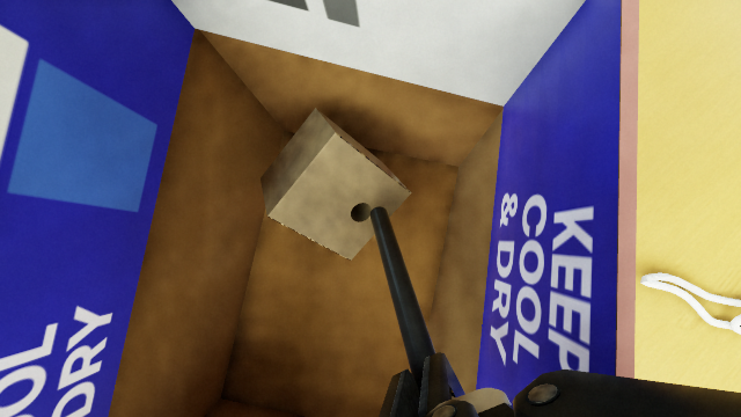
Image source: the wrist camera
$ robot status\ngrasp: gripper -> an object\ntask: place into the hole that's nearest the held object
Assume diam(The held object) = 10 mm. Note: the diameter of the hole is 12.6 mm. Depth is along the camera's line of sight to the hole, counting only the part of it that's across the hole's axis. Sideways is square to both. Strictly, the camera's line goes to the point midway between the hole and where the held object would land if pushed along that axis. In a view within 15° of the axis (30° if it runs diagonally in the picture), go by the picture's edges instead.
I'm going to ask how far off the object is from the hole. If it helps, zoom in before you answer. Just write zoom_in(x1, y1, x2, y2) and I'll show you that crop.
zoom_in(300, 150, 420, 270)
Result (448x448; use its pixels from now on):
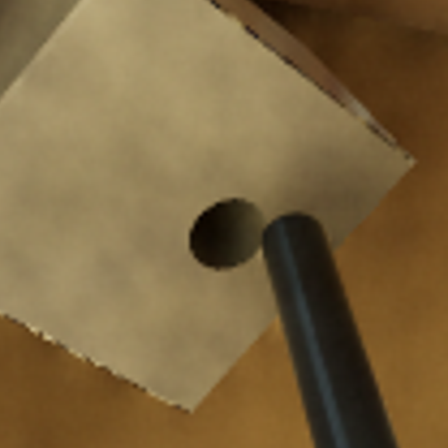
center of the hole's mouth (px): (228, 234)
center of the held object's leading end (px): (290, 231)
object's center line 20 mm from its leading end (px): (315, 315)
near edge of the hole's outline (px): (209, 206)
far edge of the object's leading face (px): (303, 252)
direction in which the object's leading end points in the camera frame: [-0.16, -0.57, 0.81]
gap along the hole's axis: 7.8 mm
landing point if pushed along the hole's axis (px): (272, 206)
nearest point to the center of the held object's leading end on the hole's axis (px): (244, 260)
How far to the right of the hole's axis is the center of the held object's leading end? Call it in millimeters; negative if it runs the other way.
8.1
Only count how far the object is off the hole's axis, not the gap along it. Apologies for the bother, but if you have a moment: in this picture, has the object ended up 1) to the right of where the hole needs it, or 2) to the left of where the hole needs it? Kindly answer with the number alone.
1
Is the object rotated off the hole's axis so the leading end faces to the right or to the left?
right
